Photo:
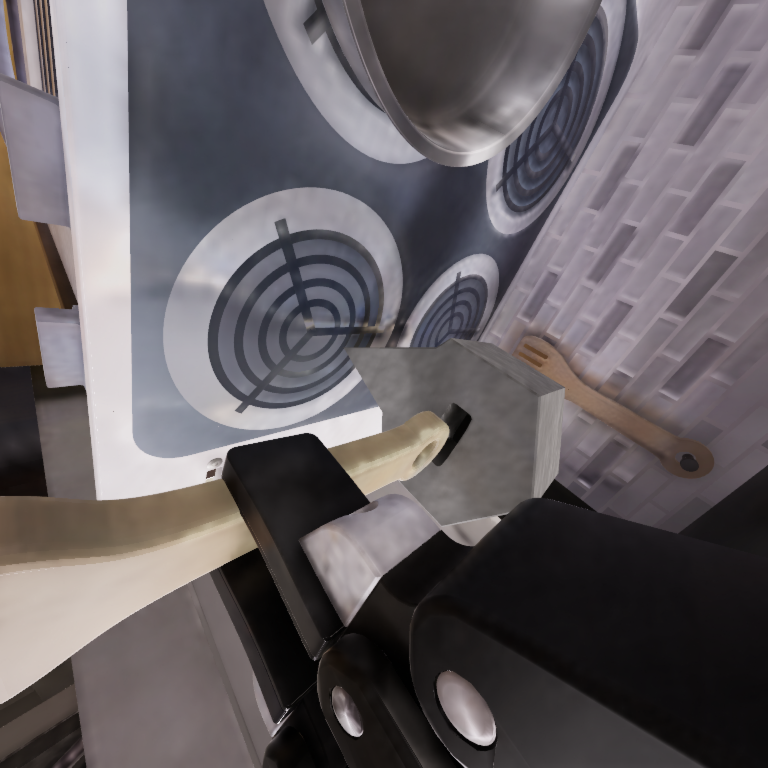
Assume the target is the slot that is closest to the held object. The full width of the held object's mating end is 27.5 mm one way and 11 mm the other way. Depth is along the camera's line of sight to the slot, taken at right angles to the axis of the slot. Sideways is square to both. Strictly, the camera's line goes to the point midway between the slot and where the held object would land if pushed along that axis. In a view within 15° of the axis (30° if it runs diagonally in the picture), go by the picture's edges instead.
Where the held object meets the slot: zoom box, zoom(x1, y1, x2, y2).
zoom(340, 350, 520, 530)
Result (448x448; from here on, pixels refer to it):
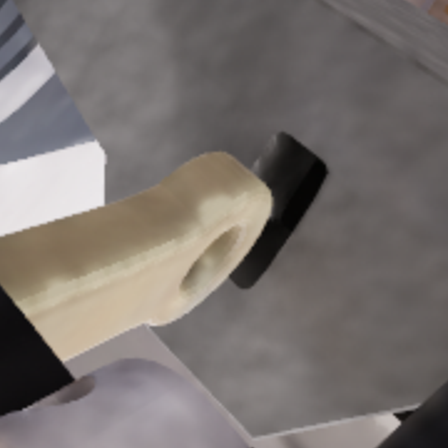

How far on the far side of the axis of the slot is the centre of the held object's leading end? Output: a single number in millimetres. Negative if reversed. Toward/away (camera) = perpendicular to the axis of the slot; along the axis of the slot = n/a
+2.3

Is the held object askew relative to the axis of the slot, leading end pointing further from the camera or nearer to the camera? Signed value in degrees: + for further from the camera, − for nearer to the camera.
-1

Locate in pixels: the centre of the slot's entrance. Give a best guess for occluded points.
(263, 212)

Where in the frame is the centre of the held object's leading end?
(236, 221)

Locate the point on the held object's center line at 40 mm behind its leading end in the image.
(72, 278)

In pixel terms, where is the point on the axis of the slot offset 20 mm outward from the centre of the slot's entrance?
(199, 237)

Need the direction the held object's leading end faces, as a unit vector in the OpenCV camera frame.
[0.65, -0.05, 0.76]

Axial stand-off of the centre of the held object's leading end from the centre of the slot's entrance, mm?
5.3 mm

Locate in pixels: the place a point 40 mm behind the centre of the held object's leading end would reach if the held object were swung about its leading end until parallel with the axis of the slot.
(76, 281)

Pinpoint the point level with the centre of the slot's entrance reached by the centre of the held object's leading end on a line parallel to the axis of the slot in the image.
(251, 215)
